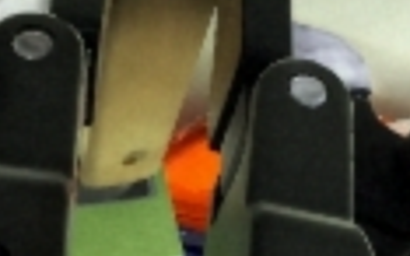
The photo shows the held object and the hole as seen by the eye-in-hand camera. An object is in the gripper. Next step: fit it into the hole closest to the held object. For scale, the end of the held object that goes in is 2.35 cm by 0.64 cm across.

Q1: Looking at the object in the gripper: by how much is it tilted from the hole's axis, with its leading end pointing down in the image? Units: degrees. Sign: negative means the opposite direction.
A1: 4
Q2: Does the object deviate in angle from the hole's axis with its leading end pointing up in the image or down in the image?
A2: down
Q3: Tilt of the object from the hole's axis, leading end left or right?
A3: right
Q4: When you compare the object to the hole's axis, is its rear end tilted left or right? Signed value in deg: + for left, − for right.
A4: 11
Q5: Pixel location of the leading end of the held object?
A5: (117, 175)
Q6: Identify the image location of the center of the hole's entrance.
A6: (109, 187)
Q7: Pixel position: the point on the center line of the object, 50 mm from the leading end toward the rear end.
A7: (138, 84)
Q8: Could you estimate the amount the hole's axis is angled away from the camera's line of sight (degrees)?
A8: 24 deg
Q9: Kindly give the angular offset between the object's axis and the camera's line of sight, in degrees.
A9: 24 deg
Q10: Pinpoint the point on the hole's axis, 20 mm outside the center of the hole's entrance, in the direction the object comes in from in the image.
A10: (128, 166)
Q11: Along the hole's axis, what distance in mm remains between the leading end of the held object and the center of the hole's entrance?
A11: Hard to tell at this size: roughly 0 to 20 mm. A closer look would settle it.
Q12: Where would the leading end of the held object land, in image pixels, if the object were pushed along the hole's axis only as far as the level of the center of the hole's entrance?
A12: (109, 185)
